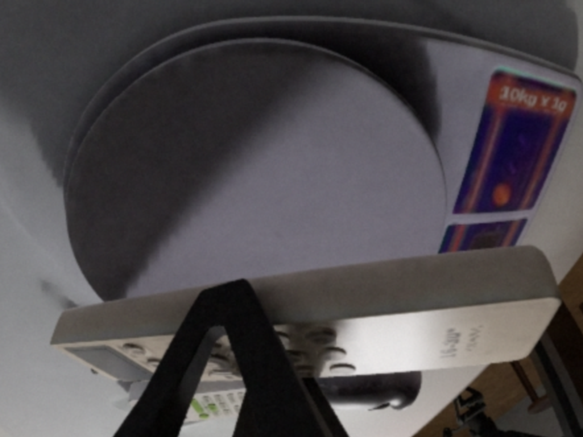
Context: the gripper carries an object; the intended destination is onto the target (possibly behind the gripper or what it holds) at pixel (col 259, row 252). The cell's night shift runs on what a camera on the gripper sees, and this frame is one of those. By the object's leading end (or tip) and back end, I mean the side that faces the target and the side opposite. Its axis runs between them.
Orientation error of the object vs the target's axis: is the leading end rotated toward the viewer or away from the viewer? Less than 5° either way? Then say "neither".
toward
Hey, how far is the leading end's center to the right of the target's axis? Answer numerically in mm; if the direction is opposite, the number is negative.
0.4
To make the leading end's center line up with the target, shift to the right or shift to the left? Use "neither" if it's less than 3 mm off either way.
neither
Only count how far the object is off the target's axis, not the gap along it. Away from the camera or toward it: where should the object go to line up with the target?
Toward it
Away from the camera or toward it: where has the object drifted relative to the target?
Away from it
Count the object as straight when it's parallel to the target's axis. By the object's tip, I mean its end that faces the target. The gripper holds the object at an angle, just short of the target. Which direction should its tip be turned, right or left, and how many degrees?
Left, 10 degrees
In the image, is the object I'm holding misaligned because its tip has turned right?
Yes
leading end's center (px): (264, 307)
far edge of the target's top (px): (267, 358)
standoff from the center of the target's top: 25.3 mm
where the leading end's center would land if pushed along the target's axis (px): (260, 255)
